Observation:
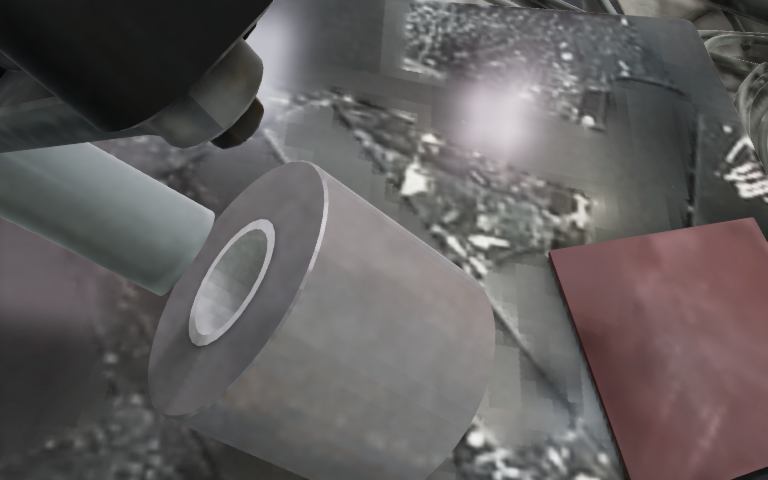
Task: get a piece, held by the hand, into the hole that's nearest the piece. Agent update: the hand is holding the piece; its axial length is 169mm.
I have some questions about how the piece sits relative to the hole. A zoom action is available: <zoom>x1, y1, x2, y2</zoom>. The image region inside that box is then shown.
<zoom>0, 20, 430, 450</zoom>
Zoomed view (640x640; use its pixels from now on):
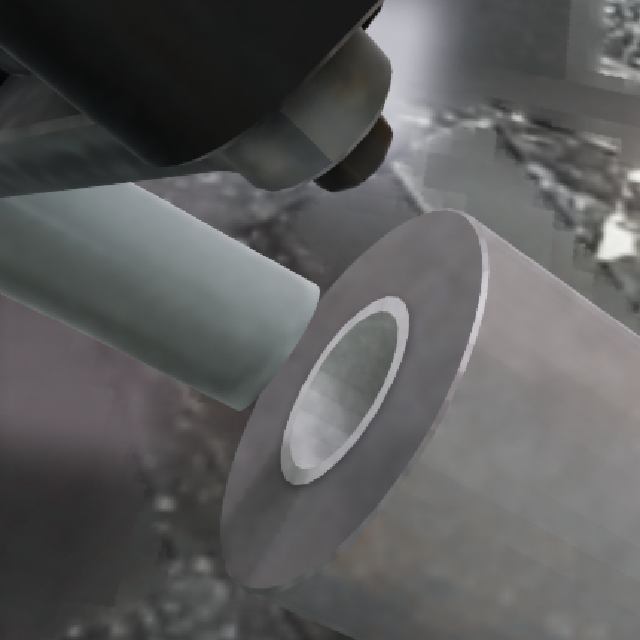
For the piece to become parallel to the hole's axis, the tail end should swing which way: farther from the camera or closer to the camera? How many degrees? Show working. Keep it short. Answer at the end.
Leading end at x=281, y=349
30 mm back along its center line: x=86, y=249
If it were straight, that would be at x=92, y=241
The difference has a component of 2.5 px farther from the camera
At about 1.19 px/mm, that's 2.5 / 1.19 = 2.1 mm
Its tail end leans asin(2.1 / 30) = 4° that way, so its leading end points closer to the camera
Answer: closer, 4 deg
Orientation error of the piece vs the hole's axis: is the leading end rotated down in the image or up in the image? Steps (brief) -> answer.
Leading end at x=281, y=349
30 mm back along its center line: x=86, y=249
If it were straight, that would be at x=92, y=241
The difference has a component of 9.6 px down in the image
At about 7.53 px/mm, that's 9.6 / 7.53 = 1.3 mm
Its tail end leans asin(1.3 / 30) = 2° that way, so its leading end points up in the image
Answer: up
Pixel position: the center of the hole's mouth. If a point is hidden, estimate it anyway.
x=343, y=387
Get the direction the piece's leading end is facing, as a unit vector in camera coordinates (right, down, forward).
[0.76, 0.46, 0.45]
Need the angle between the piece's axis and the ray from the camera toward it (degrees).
75 deg
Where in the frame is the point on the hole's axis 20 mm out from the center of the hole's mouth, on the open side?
x=230, y=323
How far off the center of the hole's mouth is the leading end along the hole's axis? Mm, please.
11.7 mm
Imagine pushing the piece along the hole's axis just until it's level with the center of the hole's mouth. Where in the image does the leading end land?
x=346, y=386
